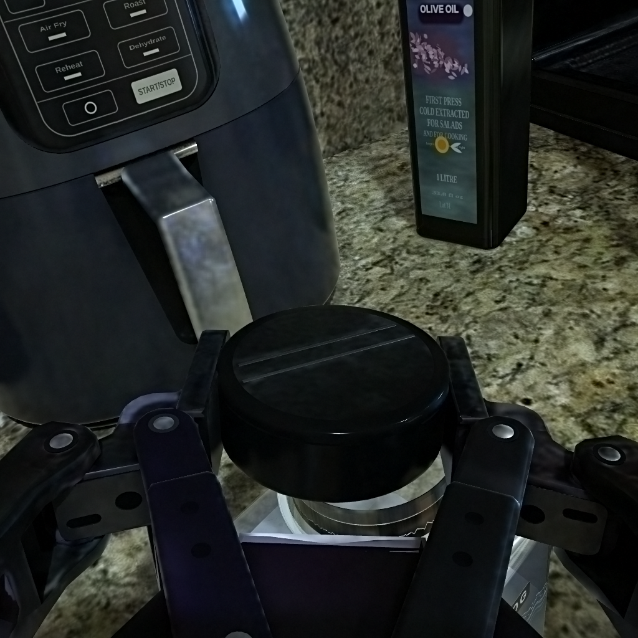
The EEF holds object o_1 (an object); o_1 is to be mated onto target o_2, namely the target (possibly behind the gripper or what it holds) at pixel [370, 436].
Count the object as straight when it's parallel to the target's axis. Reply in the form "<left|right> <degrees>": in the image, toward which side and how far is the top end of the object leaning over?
right 10
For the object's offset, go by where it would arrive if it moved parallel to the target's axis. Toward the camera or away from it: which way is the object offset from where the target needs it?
Toward
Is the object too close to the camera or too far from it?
Too close
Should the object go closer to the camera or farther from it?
Farther
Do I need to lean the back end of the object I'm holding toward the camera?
Yes.
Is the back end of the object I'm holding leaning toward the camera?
No.
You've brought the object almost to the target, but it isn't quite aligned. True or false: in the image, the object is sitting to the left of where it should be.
True
